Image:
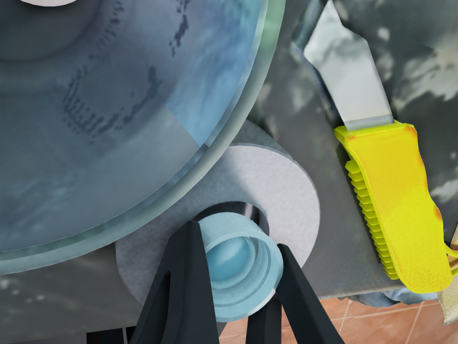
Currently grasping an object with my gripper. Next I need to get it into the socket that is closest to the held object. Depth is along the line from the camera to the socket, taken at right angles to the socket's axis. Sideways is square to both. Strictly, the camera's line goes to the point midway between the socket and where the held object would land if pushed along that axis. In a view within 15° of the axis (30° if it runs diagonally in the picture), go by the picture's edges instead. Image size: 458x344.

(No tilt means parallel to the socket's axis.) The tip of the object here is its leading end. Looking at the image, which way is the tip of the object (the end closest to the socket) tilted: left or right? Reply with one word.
left

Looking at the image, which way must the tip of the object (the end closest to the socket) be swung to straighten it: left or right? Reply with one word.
right

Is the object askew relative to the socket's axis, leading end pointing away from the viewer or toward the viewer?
away

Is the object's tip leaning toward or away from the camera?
It's leaning away from the camera.

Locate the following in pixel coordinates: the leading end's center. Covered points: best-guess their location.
(219, 252)

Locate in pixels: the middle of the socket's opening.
(225, 242)

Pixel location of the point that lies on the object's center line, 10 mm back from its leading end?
(229, 267)

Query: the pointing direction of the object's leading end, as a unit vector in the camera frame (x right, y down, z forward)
[-0.34, -0.32, 0.88]

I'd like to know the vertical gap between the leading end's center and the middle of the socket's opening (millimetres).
3.2

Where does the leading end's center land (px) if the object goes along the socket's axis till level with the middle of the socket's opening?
(217, 246)

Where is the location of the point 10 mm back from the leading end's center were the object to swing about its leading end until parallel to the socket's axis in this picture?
(228, 271)
